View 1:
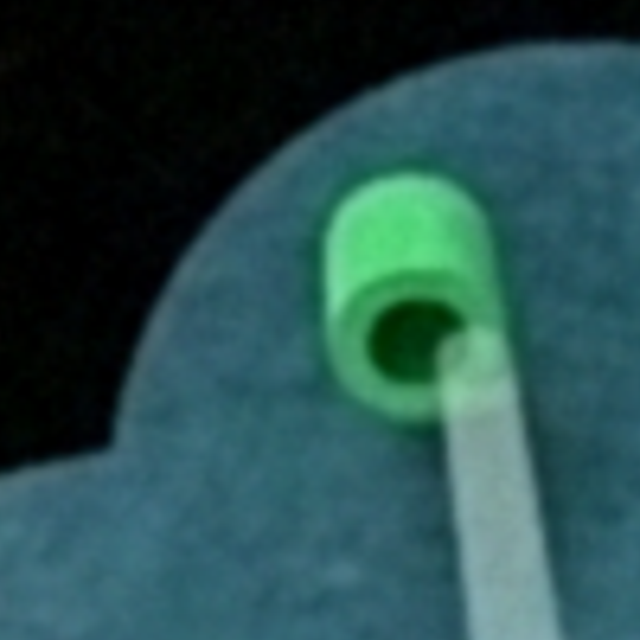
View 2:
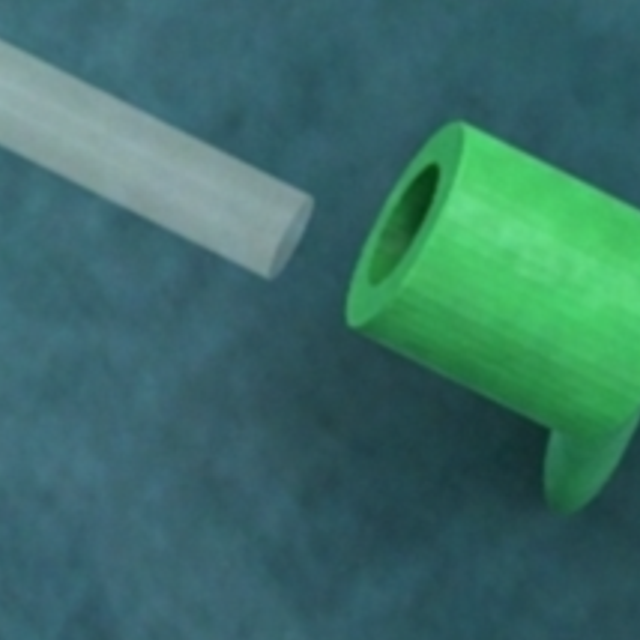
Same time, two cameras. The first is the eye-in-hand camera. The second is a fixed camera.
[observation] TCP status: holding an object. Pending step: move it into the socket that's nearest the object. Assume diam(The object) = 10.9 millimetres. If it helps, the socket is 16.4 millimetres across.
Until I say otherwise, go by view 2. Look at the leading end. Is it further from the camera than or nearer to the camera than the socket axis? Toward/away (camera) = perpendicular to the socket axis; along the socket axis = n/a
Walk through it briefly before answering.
View 2: leading end at x=290, y=238, socket at x=403, y=224
View 1: leading end at x=474, y=358, socket at x=417, y=342
Let g be the gap along the axis, d the offset away from view 2's camera, and s the offset downward in view 2
s ≈ 7.4 mm
In view 2 it looks 10.6 mm out along the axis: 0.97 g + 0.23 d = 10.6
In view 1 it looks 3.3 mm out along the axis: 0.54 g + 0.83 d + 0.14 s = 3.3
Solving: g = 12.2 mm, d = -5.2 mm
Final answer: nearer

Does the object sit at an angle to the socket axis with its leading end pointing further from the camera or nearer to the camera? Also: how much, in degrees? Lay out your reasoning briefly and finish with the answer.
If it were straight, the object would be seen about 79° from end-on
It's seen about 80° from end-on
Its tail end leans 80 - 79 = 1° further from the camera, so its leading end points nearer to the camera
Final answer: nearer, 1 deg

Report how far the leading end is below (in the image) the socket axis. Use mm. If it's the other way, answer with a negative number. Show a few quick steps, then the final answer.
Leading end at x=290, y=238, socket at x=403, y=224
Gap along the axis ≈ 12.1 mm
Pushed straight in, it lands at x=383, y=284
Its miss has a component of 62.7 px toward the bottom of the picture
Scale that way ≈ 8.5 px/mm
Offset = 62.7 / 8.5 = 7.4 mm
Final answer: 7.4
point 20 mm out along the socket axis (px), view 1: x=425, y=414
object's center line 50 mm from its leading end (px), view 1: x=505, y=573
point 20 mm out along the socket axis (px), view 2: x=254, y=149
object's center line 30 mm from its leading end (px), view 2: x=61, y=123
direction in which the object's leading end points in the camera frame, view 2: [0.89, 0.45, 0.02]
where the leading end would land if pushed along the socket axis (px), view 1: x=467, y=316

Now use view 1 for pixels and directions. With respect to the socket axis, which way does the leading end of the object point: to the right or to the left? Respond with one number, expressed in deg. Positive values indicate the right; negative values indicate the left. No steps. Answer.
0
